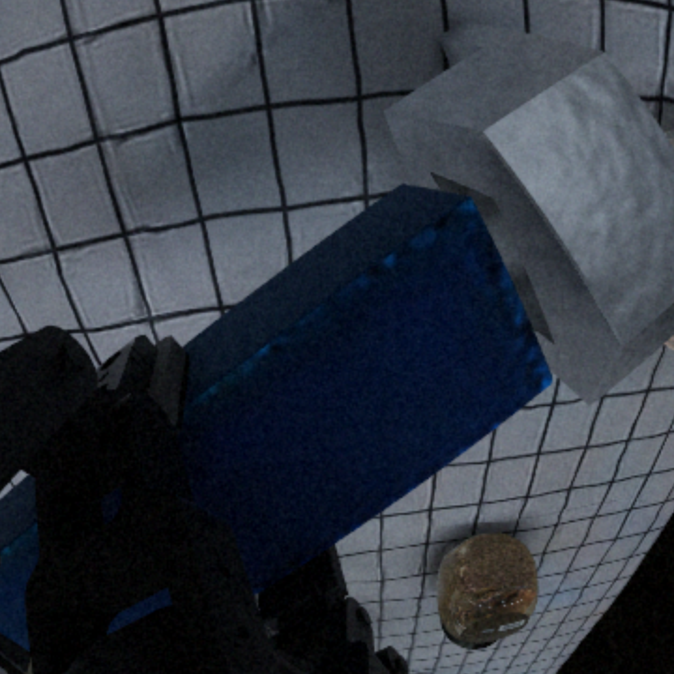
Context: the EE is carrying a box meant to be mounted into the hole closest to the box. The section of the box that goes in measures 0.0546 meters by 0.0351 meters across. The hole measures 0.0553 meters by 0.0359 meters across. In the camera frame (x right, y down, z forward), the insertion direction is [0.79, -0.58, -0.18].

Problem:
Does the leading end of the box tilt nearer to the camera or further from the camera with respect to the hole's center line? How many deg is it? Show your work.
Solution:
If it were straight, the box would be seen about 76° from end-on
It's seen about 71° from end-on
Its back end leans 76 - 71 = 5° nearer to the camera, so its leading end points further from the camera
Final answer: Further, 5 degrees
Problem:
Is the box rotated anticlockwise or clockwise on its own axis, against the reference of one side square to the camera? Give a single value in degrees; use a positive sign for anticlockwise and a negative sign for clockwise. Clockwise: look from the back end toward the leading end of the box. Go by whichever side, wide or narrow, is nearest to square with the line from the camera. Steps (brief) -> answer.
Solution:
Across its leading end, its midline runs from [434, 187] to [521, 357]
Square to the camera, that would run from [417, 195] to [545, 366]
So it's rolled about 30° clockwise
Final answer: -30
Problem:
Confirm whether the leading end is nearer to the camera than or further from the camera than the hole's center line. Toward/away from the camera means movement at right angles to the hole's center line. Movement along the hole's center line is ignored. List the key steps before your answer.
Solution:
Leading end at [483, 279], hole at [496, 258]
Gap along the axis ≈ 13.4 mm
Pushed straight in, it lands at [523, 249]
Its miss has a component of 27.1 px nearer to the camera
Scale that way ≈ 1.08 px/mm
Offset = 27.1 / 1.08 = 25.1 mm
Final answer: Nearer
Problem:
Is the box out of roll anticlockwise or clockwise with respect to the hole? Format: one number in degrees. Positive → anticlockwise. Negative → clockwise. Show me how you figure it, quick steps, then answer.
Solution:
Across its leading end, its midline runs from [434, 187] to [521, 357]
Matched to the hole, that would run from [441, 189] to [514, 352]
So it's rolled about 7° anticlockwise
Final answer: 7
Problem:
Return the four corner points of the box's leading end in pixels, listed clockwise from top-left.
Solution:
[403, 182], [472, 193], [558, 382], [489, 336]
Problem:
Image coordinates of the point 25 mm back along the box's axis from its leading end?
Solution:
[406, 337]
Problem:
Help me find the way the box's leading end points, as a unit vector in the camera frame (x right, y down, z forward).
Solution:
[0.80, -0.59, -0.11]
